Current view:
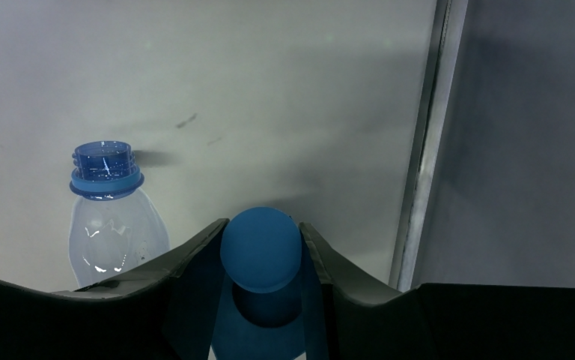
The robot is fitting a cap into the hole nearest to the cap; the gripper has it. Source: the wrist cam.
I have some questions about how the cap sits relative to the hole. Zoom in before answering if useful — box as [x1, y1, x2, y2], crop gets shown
[190, 180, 360, 350]
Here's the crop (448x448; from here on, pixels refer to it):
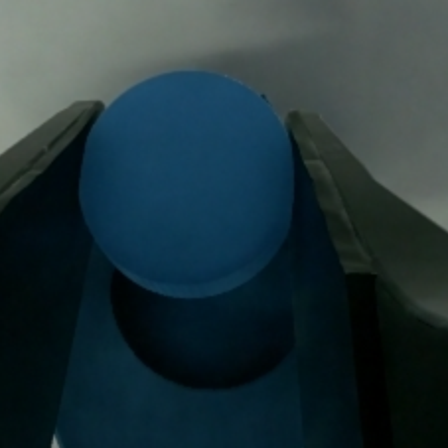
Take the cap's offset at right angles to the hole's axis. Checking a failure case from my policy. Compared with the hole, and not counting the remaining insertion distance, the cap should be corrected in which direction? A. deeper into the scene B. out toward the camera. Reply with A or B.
B
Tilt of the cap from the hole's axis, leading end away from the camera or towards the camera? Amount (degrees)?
Away, 8.8 deg
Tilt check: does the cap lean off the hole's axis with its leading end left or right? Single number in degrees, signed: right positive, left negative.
6.5
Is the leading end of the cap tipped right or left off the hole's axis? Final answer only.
Right
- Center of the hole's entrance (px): [212, 279]
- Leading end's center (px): [193, 190]
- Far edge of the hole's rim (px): [231, 185]
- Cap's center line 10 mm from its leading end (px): [187, 173]
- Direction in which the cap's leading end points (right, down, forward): [0.02, 0.44, 0.90]
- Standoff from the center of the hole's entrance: 26.6 mm
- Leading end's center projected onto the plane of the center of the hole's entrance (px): [184, 243]
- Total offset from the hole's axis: 8.3 mm
